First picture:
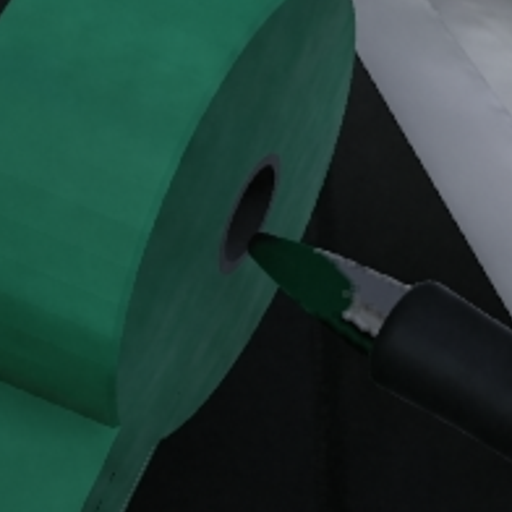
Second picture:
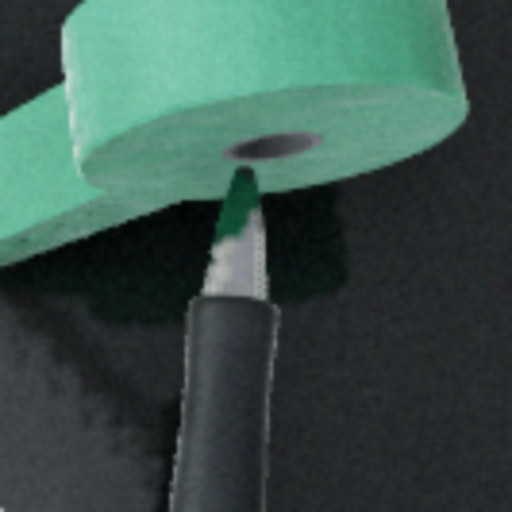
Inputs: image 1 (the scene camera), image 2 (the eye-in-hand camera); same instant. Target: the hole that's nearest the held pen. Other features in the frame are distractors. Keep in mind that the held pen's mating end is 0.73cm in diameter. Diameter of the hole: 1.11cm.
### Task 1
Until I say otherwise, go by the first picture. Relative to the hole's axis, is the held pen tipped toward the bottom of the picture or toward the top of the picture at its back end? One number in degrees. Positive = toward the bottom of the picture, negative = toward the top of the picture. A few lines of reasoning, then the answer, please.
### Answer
Leading end at (254, 242)
20 mm back along its center line: (416, 338)
If it were straight, that would be at (434, 318)
The difference has a component of 24.9 px toward the bottom of the picture
At about 9.99 px/mm, that's 24.9 / 9.99 = 2.5 mm
Its back end leans asin(2.5 / 20) = 7° that way, so its leading end points toward the top of the picture
Final answer: 7
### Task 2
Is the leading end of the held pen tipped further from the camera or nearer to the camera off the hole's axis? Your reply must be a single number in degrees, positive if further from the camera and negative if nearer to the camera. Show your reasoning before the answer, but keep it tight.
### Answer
If it were straight, the held pen would be seen about 75° from end-on
It's seen about 64° from end-on
Its back end leans 75 - 64 = 11° nearer to the camera, so its leading end points further from the camera
Final answer: 11
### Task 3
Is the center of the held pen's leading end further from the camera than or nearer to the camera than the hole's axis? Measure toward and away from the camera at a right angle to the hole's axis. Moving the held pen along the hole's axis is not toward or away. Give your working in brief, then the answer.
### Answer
The first picture: leading end at (254, 242), hole at (250, 214)
The second picture: leading end at (245, 168), hole at (273, 147)
Let g be the gap along the axis, d the offset away from the first picture's camera, and s the offset downward in the first picture
s ≈ 2.6 mm
In the first picture it looks 1.4 mm out along the axis: 0.96 g + 0.27 d = 1.4
In the second picture it looks -4.1 mm across the axis (right is positive): 0.76 d - 0.65 s = -4.1
Solving: g = 2.4 mm, d = -3.2 mm
Final answer: nearer
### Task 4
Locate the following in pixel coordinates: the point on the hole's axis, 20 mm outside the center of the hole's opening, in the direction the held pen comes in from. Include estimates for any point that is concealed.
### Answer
(426, 287)
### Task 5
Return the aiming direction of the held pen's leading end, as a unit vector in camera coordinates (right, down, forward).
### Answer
[-0.85, -0.48, 0.21]
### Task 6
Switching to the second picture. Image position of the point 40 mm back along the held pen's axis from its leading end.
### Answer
(220, 478)
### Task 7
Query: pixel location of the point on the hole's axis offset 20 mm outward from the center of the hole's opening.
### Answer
(297, 294)
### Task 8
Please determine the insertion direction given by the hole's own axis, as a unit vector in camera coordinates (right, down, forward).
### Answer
[-0.14, -0.93, 0.35]
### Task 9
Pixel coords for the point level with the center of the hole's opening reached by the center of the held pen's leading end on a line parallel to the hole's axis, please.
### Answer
(242, 151)
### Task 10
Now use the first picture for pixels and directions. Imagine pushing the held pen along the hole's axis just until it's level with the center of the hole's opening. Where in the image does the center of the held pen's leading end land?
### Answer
(232, 233)
